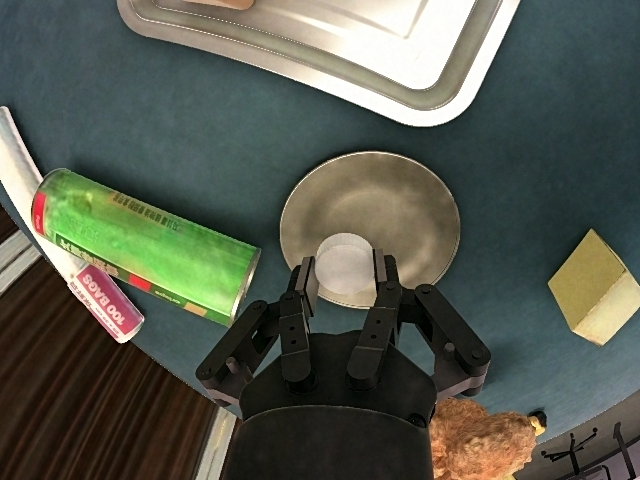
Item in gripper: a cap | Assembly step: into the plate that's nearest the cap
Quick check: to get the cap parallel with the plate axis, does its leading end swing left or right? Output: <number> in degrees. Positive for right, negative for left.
-1
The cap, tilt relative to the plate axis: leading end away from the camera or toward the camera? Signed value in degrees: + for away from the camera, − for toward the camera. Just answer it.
1
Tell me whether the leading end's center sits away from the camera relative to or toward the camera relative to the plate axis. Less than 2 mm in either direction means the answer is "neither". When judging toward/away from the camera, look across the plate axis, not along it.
Away
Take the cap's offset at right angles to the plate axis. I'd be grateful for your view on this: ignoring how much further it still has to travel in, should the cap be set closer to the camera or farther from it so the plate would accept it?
closer
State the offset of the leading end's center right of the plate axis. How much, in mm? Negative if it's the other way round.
-17.6
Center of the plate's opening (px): [370, 241]
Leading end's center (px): [345, 257]
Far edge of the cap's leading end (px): [346, 280]
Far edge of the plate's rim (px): [368, 307]
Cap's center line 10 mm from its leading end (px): [344, 266]
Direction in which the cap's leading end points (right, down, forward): [0.11, -0.50, 0.86]
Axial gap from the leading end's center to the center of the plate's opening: 15.5 mm
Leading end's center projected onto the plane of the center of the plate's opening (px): [346, 245]
